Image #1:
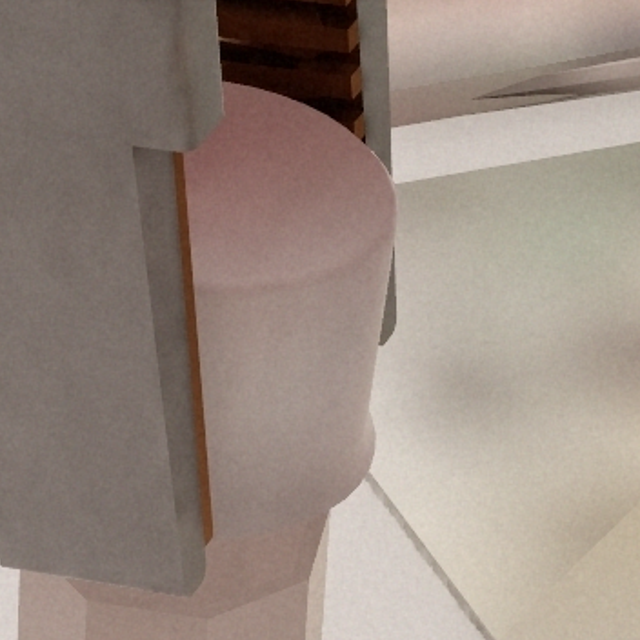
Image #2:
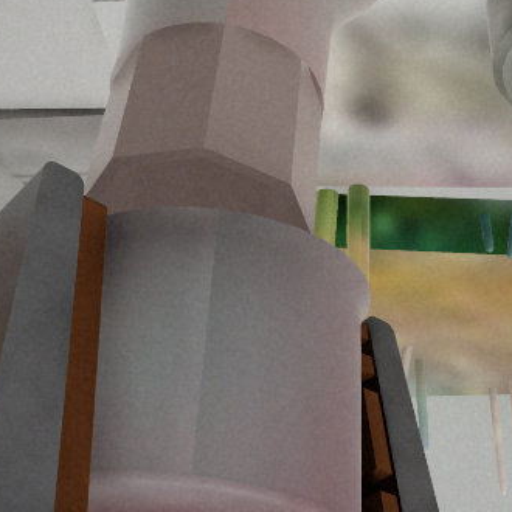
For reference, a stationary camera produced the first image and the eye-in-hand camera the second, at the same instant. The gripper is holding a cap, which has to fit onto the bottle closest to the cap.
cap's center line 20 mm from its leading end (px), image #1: [201, 201]
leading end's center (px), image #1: [173, 419]
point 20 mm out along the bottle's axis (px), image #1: [187, 313]
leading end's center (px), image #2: [206, 293]
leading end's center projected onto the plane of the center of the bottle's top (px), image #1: [169, 502]

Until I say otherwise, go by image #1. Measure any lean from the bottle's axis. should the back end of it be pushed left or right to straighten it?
left

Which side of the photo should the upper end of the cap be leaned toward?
The left.
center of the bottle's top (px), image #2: [195, 223]

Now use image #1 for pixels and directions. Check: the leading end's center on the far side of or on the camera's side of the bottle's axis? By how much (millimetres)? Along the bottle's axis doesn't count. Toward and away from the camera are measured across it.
far side, 2 mm

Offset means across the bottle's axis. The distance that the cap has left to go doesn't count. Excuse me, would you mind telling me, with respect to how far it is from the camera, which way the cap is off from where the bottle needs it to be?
Too far from the camera
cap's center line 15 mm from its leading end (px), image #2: [190, 447]
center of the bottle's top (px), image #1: [177, 519]

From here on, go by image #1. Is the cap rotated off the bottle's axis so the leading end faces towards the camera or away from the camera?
towards

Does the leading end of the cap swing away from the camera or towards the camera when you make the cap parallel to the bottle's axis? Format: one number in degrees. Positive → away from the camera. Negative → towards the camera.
+3
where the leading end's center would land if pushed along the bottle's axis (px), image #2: [217, 225]

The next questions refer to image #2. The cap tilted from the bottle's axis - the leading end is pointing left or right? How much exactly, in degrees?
left, 2 deg

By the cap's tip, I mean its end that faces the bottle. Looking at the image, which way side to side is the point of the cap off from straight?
Left
